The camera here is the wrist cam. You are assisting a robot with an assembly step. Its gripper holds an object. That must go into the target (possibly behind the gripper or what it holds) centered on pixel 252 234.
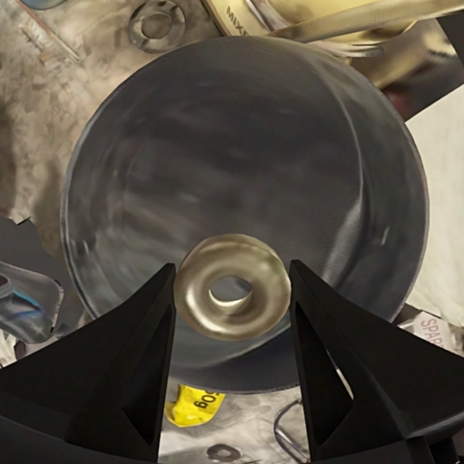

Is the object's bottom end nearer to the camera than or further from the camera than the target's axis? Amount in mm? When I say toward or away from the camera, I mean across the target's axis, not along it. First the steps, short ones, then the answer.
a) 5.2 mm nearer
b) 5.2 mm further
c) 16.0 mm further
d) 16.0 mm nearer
Leading end at (231, 283), target at (252, 234)
Gap along the axis ≈ 6.2 mm
Pushed straight in, it lands at (231, 277)
Its miss has a component of 39.3 px further from the camera
Scale that way ≈ 2.46 px/mm
Offset = 39.3 / 2.46 = 16.0 mm
=> c
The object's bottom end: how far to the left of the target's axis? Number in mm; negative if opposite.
11.1
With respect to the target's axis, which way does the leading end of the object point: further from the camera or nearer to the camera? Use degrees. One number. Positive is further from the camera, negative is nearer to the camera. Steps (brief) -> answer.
Leading end at (231, 283)
10 mm back along its center line: (232, 296)
If it were straight, that would be at (232, 293)
The difference has a component of 3.3 px further from the camera
At about 2.62 px/mm, that's 3.3 / 2.62 = 1.3 mm
Its rear end leans asin(1.3 / 10) = 7° that way, so its leading end points nearer to the camera
=> -7
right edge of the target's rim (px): (423, 187)
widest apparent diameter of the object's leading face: 109 px
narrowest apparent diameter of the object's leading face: 92 px
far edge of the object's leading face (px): (241, 325)
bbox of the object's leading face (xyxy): [177, 233, 286, 325]
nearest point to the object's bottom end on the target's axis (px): (254, 237)
